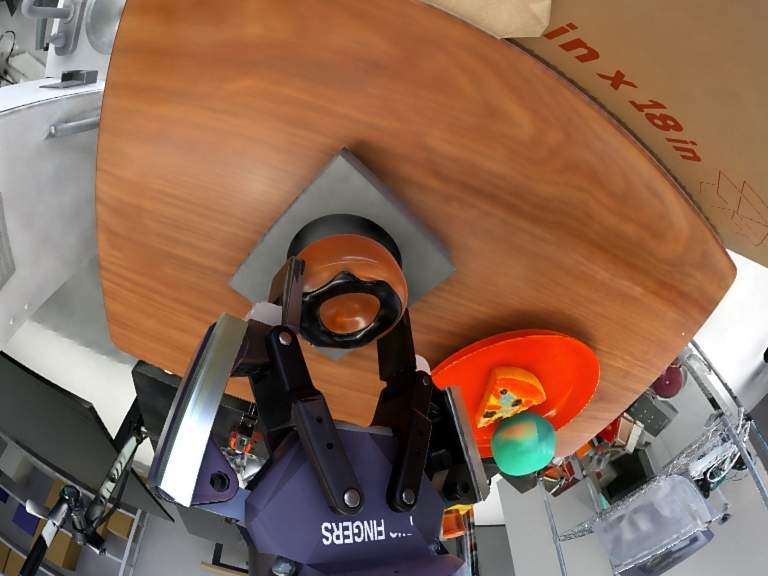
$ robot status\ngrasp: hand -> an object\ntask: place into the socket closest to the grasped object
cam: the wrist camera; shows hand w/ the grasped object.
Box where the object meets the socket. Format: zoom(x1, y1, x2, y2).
zoom(210, 150, 460, 400)
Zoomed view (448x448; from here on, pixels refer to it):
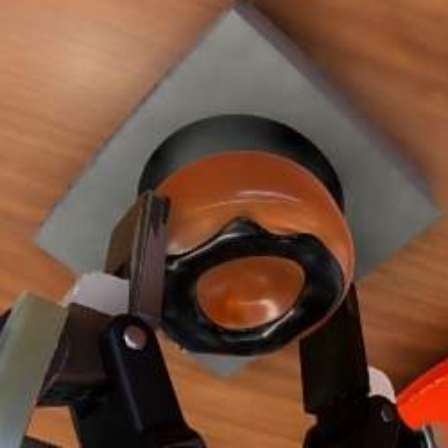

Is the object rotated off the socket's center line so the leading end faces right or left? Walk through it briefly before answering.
Leading end at [235, 235]
20 mm back along its center line: [247, 281]
If it were straight, that would be at [228, 276]
The difference has a component of 18.8 px right
At about 3.79 px/mm, that's 18.8 / 3.79 = 5.0 mm
Its back end leans asin(5.0 / 20) = 14° that way, so its leading end points left
Answer: left

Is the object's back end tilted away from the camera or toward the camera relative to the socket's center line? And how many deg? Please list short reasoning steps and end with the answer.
Leading end at [235, 235]
20 mm back along its center line: [247, 281]
If it were straight, that would be at [228, 276]
The difference has a component of 3.4 px away from the camera
At about 3.04 px/mm, that's 3.4 / 3.04 = 1.1 mm
Its back end leans asin(1.1 / 20) = 3° that way, so its leading end points toward the camera
Answer: away, 3 degrees
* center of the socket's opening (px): [239, 213]
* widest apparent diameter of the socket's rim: 208 px
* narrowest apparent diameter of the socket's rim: 180 px
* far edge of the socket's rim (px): [225, 294]
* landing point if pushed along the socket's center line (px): [239, 213]
